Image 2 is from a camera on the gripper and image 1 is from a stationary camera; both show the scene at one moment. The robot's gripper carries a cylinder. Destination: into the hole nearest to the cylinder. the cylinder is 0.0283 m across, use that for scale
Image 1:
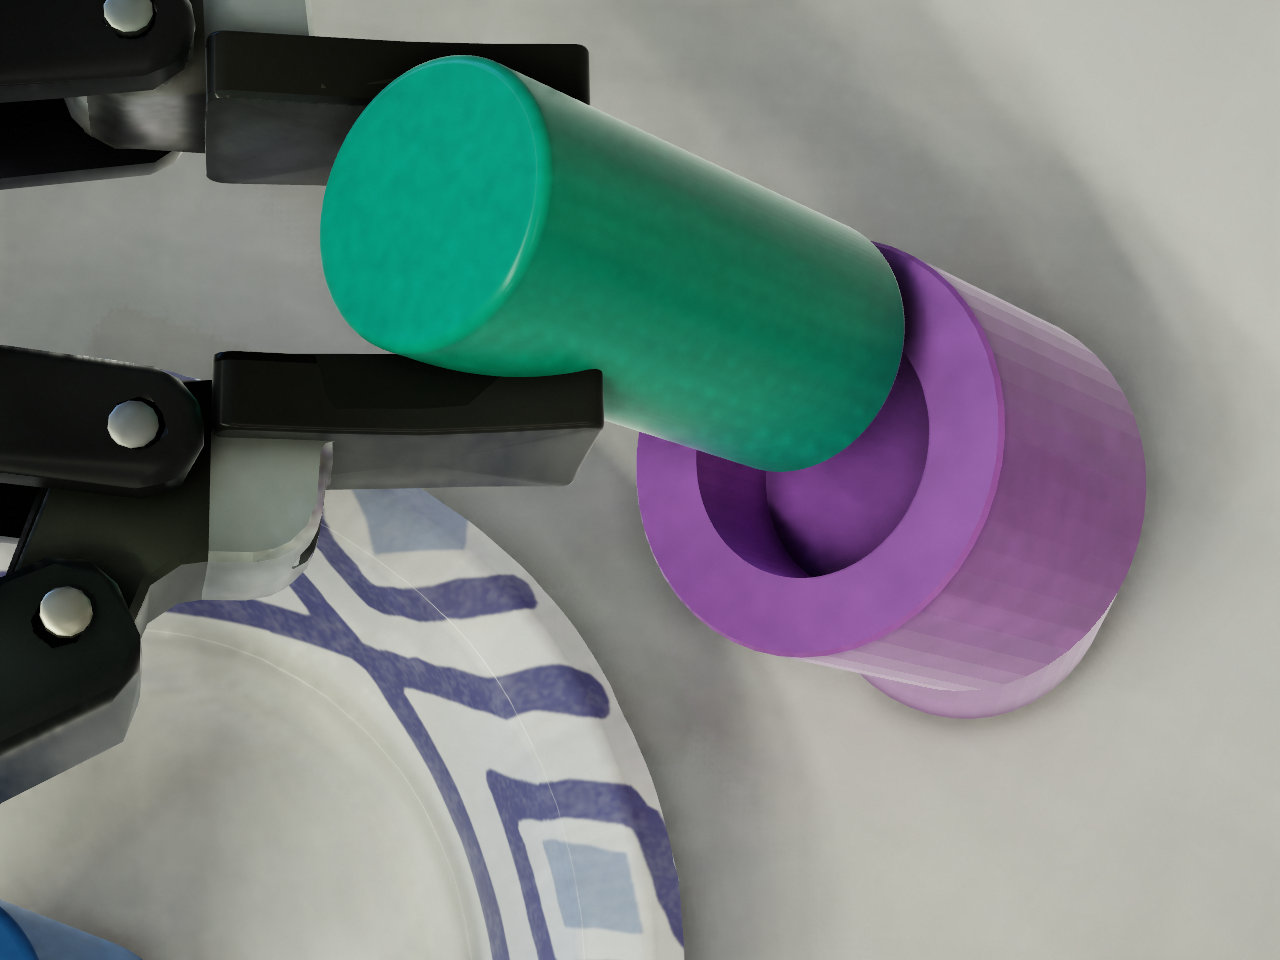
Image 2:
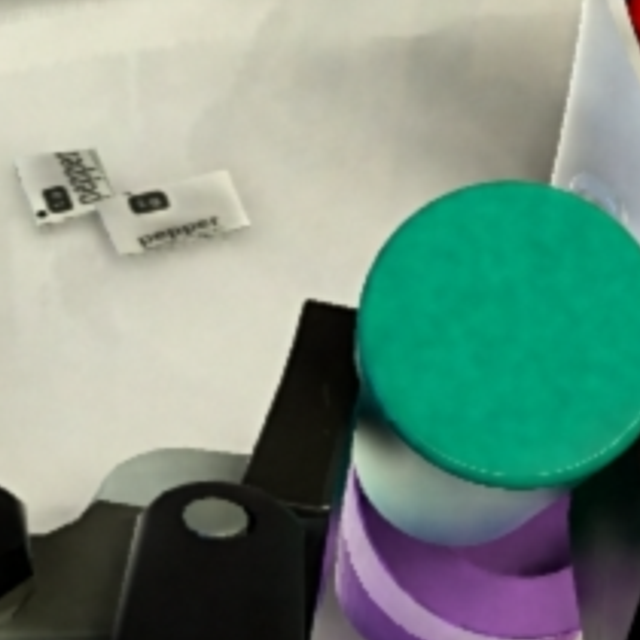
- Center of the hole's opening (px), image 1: [809, 444]
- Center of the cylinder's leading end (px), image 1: [798, 346]
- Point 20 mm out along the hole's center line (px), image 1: [711, 410]
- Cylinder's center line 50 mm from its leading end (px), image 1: [501, 230]
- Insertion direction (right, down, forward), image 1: [0.56, 0.16, 0.81]
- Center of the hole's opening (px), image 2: [522, 472]
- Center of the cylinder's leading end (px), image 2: [456, 444]
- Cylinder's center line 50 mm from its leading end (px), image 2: [503, 356]
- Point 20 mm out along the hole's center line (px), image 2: [551, 440]
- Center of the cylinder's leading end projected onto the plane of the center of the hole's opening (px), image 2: [452, 449]
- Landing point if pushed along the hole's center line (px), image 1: [815, 353]
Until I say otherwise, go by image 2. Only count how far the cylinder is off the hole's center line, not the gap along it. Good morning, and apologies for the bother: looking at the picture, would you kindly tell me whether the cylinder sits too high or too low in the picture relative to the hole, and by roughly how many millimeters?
Too high, by 3.1 mm
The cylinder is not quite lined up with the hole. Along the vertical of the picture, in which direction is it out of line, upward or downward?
Upward
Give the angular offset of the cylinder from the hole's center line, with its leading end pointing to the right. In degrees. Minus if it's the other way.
2
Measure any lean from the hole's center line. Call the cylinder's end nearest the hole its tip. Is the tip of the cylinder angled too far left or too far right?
Too far right
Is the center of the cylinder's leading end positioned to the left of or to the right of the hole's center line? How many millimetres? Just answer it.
Left, 9.7 mm
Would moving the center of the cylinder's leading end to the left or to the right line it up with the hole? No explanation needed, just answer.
Right
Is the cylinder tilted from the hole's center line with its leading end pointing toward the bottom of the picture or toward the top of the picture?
Up
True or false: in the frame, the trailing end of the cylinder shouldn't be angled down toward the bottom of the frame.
True
